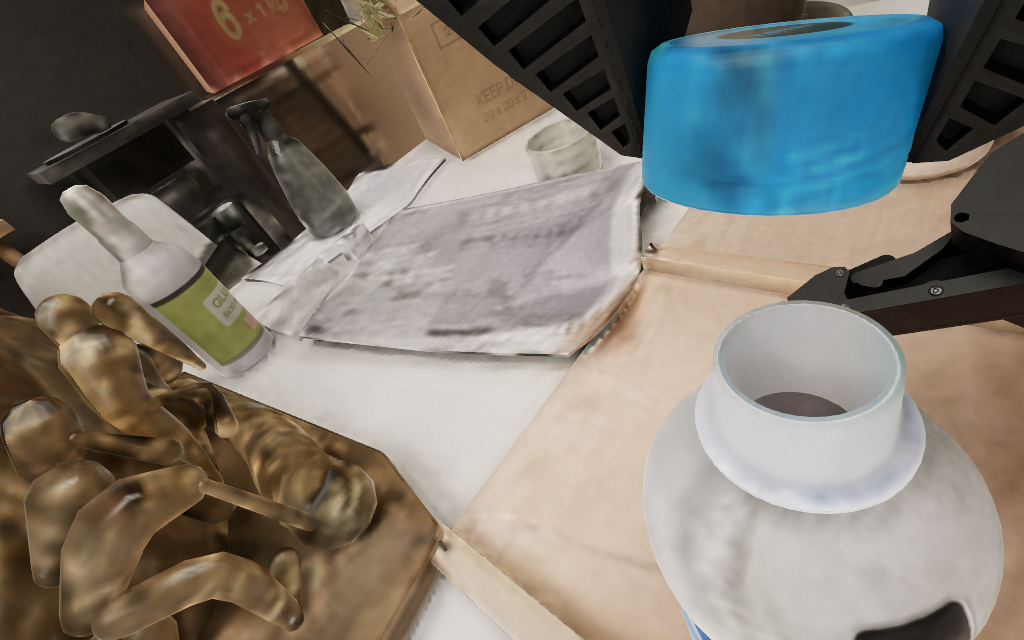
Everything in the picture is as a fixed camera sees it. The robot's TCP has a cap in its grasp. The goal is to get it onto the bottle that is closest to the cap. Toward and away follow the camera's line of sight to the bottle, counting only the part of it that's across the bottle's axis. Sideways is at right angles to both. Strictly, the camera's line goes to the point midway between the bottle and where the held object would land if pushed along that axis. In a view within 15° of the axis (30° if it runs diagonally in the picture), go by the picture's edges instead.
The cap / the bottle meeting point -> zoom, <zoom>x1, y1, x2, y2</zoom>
<zoom>414, 0, 1024, 610</zoom>
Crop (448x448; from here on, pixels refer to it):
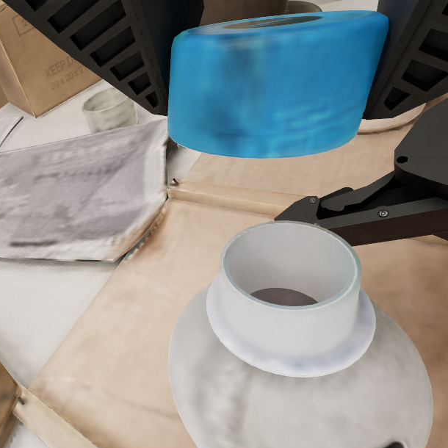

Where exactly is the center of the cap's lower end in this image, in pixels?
(252, 128)

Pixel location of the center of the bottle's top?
(284, 262)

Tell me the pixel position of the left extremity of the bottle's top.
(218, 259)

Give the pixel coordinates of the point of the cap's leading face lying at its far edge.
(252, 106)

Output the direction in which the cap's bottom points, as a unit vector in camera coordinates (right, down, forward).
[0.12, 0.83, 0.54]

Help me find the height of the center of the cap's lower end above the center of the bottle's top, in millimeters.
25.6 mm

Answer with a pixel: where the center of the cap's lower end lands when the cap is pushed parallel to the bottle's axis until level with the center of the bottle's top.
(255, 226)

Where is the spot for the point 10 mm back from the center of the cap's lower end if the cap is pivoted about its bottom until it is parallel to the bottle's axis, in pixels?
(251, 75)

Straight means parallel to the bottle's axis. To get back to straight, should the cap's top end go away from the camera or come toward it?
Toward

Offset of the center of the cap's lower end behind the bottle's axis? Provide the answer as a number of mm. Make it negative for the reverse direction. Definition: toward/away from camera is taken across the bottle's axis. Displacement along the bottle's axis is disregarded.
+10.6

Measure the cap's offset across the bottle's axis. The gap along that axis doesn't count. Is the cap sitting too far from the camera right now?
Yes

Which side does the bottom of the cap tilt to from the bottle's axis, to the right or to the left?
Left

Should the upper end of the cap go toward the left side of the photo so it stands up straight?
Yes

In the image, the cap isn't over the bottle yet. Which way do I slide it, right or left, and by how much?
Right, 5.5 mm

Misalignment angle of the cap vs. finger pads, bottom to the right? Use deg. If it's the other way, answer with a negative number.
0
